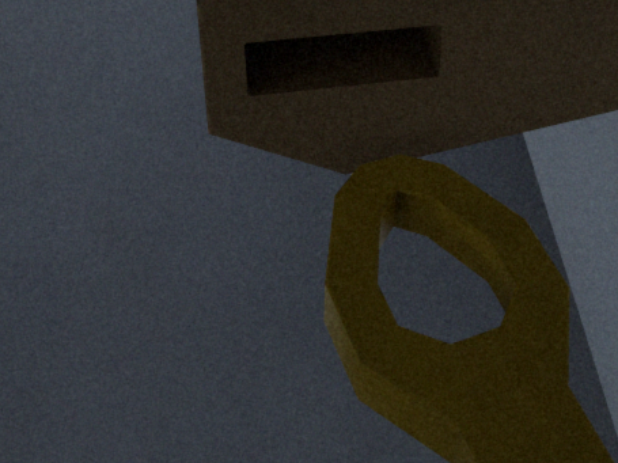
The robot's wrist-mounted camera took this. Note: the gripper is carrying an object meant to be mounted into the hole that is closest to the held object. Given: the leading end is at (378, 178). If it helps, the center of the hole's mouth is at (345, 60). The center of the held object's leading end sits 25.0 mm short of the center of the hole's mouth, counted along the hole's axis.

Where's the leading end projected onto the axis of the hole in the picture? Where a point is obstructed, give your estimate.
(371, 171)
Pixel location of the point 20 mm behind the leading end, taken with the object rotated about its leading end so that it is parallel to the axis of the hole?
(404, 289)
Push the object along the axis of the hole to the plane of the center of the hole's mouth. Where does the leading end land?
(352, 67)
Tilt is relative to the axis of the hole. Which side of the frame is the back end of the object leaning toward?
Right
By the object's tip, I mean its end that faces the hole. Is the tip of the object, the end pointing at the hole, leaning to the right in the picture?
No
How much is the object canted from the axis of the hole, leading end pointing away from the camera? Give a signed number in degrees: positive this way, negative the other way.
-5
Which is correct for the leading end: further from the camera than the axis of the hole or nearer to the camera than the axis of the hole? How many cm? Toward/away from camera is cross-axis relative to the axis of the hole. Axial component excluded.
0.17 cm further
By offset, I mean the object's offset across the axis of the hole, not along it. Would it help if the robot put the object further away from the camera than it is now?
No
